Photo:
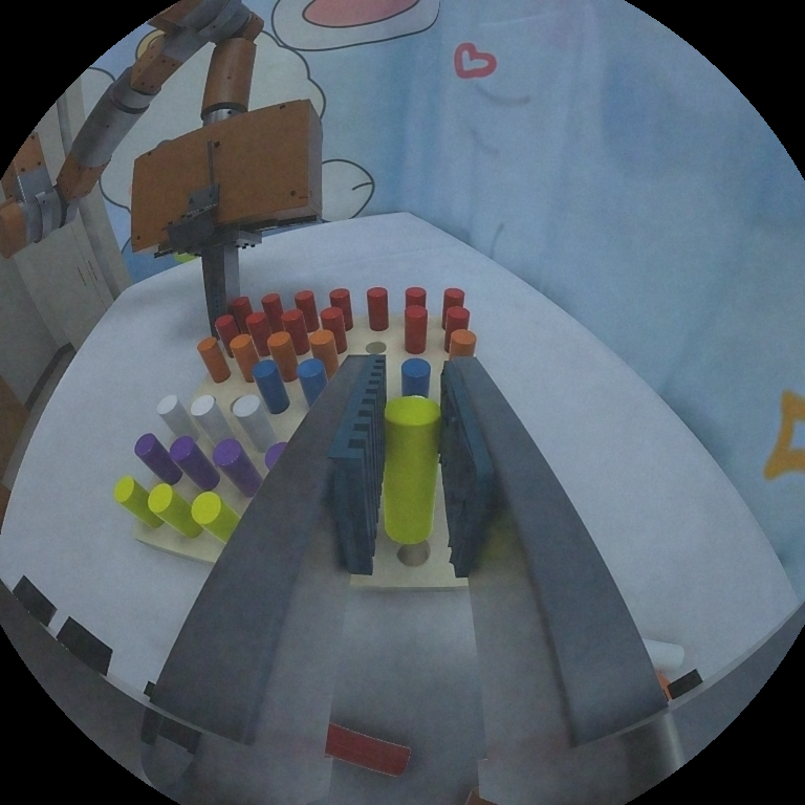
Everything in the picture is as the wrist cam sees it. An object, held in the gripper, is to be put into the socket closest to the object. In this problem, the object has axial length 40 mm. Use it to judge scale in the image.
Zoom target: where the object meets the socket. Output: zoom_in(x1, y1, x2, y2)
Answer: zoom_in(270, 380, 520, 630)
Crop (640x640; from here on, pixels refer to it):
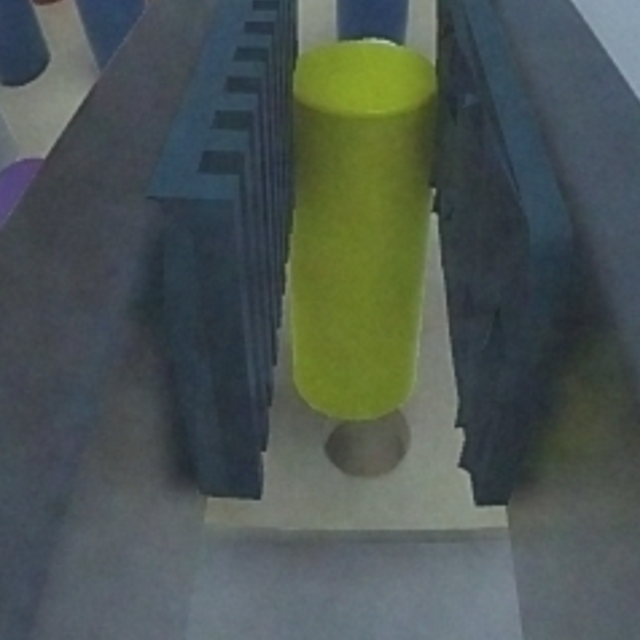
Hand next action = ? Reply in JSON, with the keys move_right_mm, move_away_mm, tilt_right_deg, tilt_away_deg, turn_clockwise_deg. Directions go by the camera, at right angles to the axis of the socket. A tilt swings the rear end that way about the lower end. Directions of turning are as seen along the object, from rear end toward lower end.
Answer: {"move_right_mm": 1.8, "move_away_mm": 3.0, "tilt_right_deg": 0, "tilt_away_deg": -22, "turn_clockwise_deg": 0}
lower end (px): [354, 375]
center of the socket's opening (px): [365, 435]
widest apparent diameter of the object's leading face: 122 px
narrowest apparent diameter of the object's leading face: 89 px
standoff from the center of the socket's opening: 36.6 mm
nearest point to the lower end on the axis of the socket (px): [370, 353]
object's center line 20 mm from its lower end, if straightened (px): [356, 305]
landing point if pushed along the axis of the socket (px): [353, 452]
